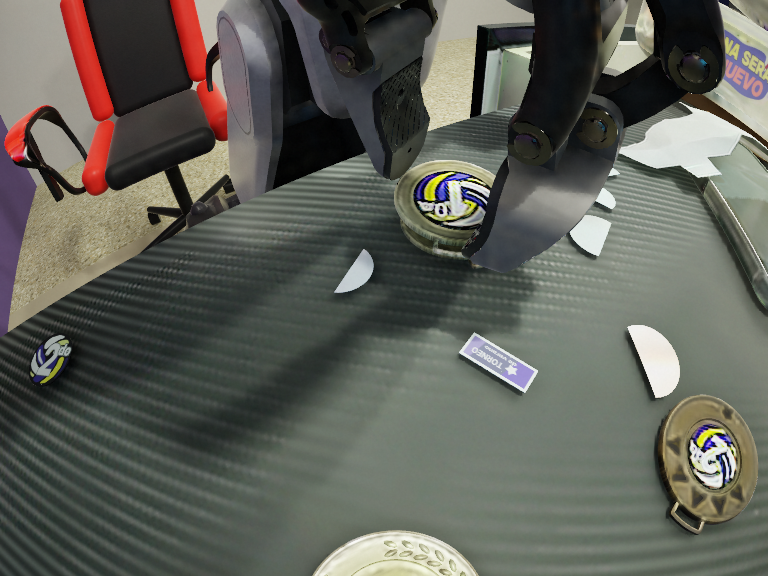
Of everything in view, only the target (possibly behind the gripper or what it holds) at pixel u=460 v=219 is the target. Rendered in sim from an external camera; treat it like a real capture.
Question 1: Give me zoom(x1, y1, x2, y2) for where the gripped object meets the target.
zoom(340, 140, 560, 360)
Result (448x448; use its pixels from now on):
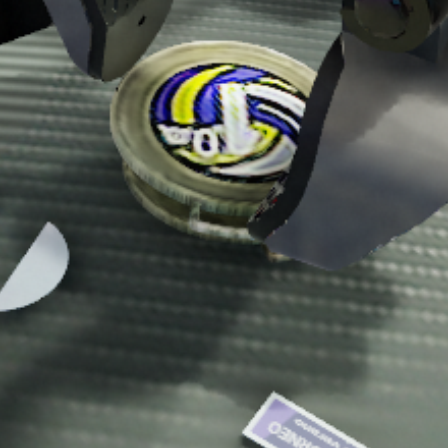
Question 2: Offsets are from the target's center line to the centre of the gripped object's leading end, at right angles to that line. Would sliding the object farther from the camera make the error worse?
No
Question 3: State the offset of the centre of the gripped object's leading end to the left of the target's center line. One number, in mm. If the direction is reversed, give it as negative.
+2.2
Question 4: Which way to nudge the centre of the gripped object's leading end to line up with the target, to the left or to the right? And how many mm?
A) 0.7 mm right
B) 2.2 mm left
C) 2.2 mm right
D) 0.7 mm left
C
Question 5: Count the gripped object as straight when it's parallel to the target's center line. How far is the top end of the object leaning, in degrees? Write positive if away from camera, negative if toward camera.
-6°
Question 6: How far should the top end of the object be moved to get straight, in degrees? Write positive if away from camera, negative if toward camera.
+6°
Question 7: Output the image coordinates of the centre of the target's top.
(245, 162)
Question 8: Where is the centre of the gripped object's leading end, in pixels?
(235, 133)
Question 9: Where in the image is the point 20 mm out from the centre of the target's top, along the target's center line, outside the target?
(256, 63)
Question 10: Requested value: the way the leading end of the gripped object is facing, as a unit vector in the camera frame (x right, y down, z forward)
[0.00, 0.56, 0.83]
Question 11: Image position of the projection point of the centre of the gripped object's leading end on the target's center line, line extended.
(250, 117)
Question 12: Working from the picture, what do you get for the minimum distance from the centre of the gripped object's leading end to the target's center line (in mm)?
5.3 mm
